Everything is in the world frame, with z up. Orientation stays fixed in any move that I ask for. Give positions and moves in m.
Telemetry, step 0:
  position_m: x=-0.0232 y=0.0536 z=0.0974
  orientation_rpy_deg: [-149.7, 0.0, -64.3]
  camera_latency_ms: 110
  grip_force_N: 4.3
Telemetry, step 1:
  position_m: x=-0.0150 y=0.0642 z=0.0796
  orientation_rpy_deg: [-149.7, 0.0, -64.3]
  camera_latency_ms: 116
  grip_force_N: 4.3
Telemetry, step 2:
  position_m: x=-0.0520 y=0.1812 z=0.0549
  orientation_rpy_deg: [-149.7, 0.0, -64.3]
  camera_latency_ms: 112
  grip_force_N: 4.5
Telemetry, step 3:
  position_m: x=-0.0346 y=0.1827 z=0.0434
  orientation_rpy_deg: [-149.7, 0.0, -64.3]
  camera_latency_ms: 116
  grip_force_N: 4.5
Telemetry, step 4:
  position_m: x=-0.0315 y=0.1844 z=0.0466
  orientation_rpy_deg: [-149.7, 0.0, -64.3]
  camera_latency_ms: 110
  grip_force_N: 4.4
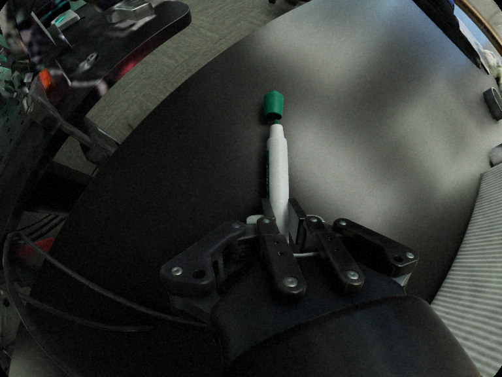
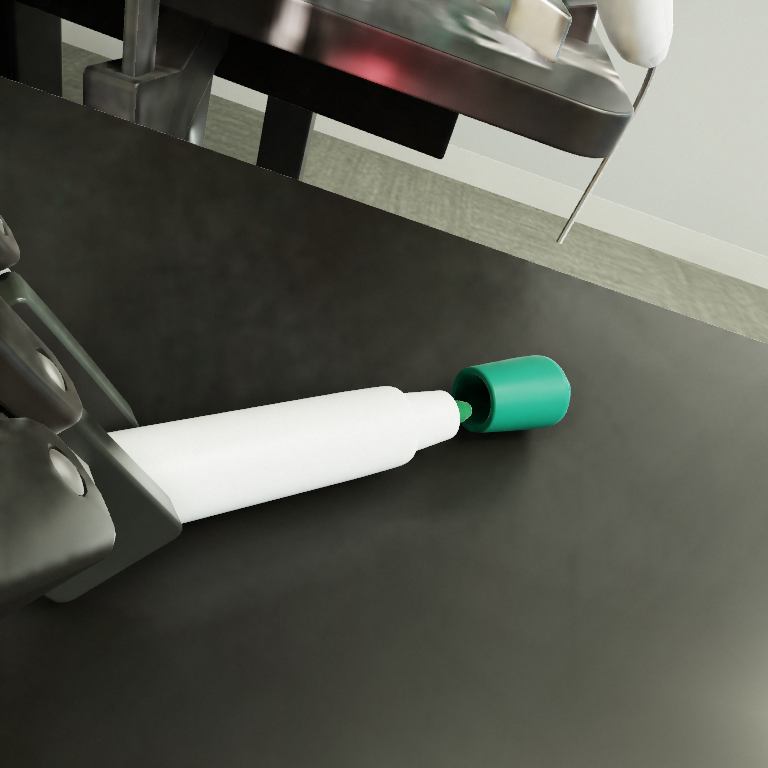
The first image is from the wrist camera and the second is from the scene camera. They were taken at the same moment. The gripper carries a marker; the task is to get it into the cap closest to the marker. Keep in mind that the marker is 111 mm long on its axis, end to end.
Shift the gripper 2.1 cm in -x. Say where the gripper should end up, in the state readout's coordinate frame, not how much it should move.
x=-0.0525 y=0.1844 z=0.0466

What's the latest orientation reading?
[-149.7, 0.0, -64.3]

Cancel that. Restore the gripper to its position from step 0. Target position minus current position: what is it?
x=0.0083 y=-0.1308 z=0.0508
